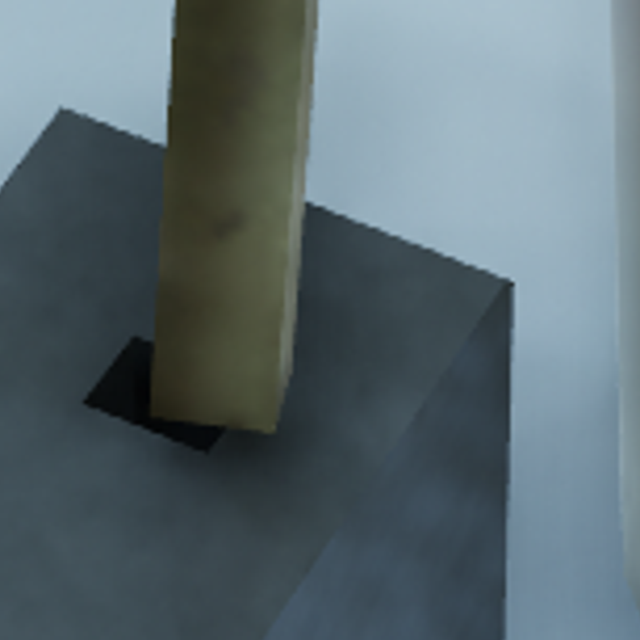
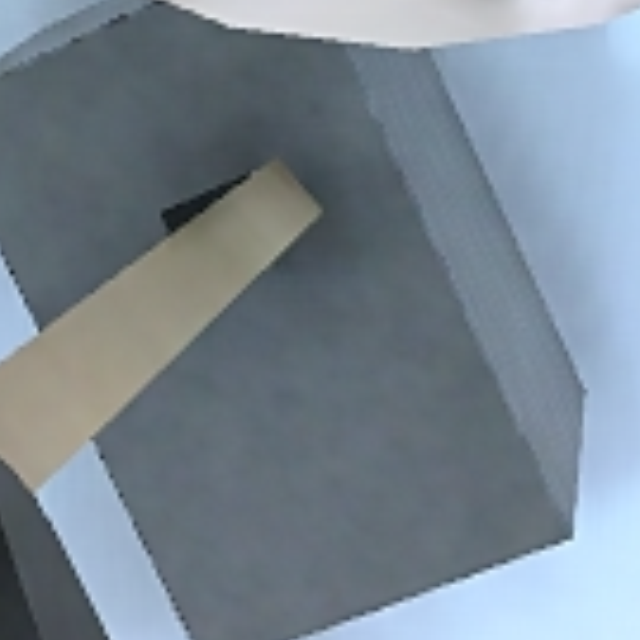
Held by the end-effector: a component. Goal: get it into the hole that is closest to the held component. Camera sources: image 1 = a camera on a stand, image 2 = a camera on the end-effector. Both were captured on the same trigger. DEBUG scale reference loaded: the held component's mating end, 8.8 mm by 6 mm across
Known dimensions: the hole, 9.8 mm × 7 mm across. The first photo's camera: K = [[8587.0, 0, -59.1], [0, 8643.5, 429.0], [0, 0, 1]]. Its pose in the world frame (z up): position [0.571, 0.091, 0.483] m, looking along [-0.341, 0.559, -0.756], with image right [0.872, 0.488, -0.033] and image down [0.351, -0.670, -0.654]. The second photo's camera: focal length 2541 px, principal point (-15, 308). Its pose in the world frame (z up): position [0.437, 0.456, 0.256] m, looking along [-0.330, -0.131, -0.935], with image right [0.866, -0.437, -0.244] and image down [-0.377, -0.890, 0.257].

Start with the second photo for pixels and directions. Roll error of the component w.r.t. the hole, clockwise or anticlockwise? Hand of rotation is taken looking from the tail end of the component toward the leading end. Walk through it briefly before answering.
Across its leading end, its midline runs from (240, 190) to (287, 243)
Matched to the hole, that would run from (249, 184) to (278, 249)
So it's rolled about 19° anticlockwise
So: anticlockwise
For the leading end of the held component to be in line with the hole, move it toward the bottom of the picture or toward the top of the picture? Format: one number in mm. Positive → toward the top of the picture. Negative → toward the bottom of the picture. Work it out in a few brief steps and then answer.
Leading end at (264, 216), hole at (225, 227)
Gap along the axis ≈ 2.1 mm
Pushed straight in, it lands at (267, 211)
Its miss has a component of 18.7 px toward the top of the picture
Scale that way ≈ 11.35 px/mm
Offset = 18.7 / 11.35 = 1.6 mm
So: -1.6
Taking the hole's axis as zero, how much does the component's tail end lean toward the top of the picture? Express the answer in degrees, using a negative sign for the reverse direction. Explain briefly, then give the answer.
Leading end at (264, 216)
50 mm back along its center line: (140, 323)
If it were straight, that would be at (157, 385)
The difference has a component of 59.9 px toward the top of the picture
At about 14.49 px/mm, that's 59.9 / 14.49 = 4.1 mm
Its tail end leans asin(4.1 / 50) = 5° that way, so its leading end points toward the bottom of the picture
So: 5
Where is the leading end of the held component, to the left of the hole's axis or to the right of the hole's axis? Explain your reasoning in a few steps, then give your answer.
Leading end at (264, 216), hole at (225, 227)
Gap along the axis ≈ 2.1 mm
Pushed straight in, it lands at (267, 211)
Its miss has a component of 41.8 px to the right
Scale that way ≈ 11.61 px/mm
Offset = 41.8 / 11.61 = 3.6 mm
So: right
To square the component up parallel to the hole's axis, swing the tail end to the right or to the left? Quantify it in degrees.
1° right
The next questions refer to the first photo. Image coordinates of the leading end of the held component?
(220, 395)
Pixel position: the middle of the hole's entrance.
(170, 394)
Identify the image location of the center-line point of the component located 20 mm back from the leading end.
(234, 178)
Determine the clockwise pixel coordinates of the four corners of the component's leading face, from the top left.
(164, 355), (290, 373), (276, 436), (149, 417)
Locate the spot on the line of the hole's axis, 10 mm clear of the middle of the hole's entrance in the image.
(168, 295)
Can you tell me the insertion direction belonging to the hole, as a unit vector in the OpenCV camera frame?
[0.03, 0.65, 0.76]
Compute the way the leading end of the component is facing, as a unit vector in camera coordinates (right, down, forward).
[-0.02, 0.70, 0.71]
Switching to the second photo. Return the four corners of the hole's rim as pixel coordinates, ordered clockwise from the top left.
(157, 213), (259, 168), (294, 242), (191, 285)
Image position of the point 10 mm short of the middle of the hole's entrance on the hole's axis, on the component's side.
(206, 255)
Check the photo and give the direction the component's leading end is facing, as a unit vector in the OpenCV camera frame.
[0.27, -0.17, 0.95]
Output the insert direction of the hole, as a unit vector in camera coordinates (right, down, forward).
[0.24, -0.26, 0.94]
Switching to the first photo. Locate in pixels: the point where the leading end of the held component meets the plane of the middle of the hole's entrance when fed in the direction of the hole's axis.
(220, 416)
